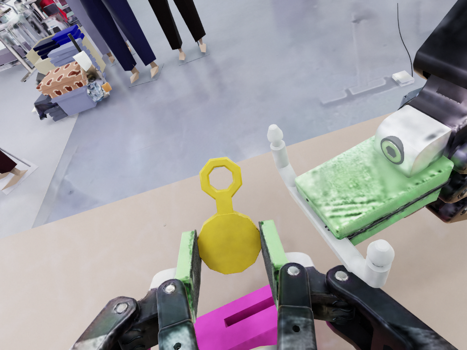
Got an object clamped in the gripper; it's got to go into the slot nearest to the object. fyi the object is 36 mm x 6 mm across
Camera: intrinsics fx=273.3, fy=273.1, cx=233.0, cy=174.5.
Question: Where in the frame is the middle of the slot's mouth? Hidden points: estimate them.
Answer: (251, 310)

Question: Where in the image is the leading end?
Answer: (233, 271)

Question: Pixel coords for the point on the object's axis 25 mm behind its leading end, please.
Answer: (227, 230)

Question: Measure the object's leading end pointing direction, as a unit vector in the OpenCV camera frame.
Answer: [0.12, 0.98, 0.15]

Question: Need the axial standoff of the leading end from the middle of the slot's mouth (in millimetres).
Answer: 35

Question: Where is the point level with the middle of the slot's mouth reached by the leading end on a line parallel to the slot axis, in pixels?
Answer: (251, 310)

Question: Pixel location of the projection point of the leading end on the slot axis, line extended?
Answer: (232, 272)

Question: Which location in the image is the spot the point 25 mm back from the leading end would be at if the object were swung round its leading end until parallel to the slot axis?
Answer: (217, 238)

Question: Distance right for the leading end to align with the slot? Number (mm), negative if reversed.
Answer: -1

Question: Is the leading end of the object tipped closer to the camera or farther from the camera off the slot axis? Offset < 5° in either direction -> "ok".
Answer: closer

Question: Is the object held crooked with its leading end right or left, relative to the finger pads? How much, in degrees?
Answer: 0°

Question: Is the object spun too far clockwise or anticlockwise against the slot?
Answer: clockwise

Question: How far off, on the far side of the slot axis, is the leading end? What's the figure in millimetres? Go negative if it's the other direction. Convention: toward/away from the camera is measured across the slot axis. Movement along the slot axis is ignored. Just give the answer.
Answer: 0

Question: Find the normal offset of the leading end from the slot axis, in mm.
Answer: 1

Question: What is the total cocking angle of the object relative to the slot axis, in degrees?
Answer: 20
